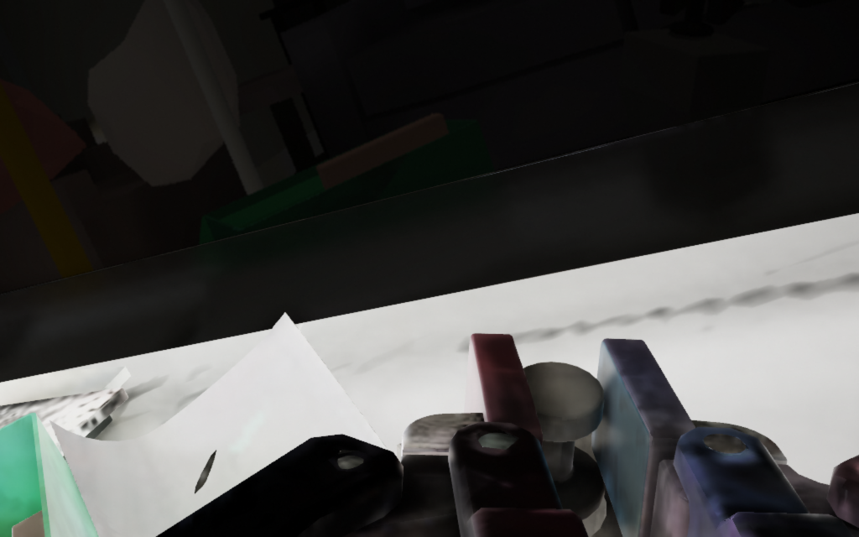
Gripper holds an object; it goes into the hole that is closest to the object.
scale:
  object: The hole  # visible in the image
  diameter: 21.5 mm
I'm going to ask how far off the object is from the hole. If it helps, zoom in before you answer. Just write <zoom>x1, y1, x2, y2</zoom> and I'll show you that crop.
<zoom>430, 317, 650, 537</zoom>
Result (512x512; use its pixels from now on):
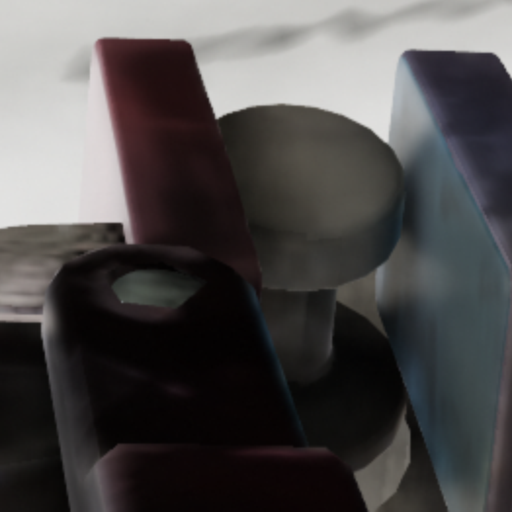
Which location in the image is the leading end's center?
[272, 398]
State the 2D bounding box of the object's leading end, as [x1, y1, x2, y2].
[140, 310, 403, 494]
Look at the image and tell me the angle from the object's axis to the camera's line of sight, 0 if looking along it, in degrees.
48°
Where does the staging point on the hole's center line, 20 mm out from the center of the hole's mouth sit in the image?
[285, 222]
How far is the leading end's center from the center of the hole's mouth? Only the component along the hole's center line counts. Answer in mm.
2 mm
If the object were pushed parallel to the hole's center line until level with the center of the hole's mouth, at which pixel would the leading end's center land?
[270, 414]
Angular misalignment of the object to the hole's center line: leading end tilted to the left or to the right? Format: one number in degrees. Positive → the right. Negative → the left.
0
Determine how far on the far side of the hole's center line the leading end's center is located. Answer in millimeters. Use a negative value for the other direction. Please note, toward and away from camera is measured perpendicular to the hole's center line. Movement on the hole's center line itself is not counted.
+2
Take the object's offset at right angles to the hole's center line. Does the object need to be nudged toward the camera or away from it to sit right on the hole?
Toward it
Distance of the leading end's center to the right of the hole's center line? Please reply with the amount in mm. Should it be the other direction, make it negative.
0
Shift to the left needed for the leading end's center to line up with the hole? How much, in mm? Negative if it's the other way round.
0
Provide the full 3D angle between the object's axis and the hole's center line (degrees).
1°
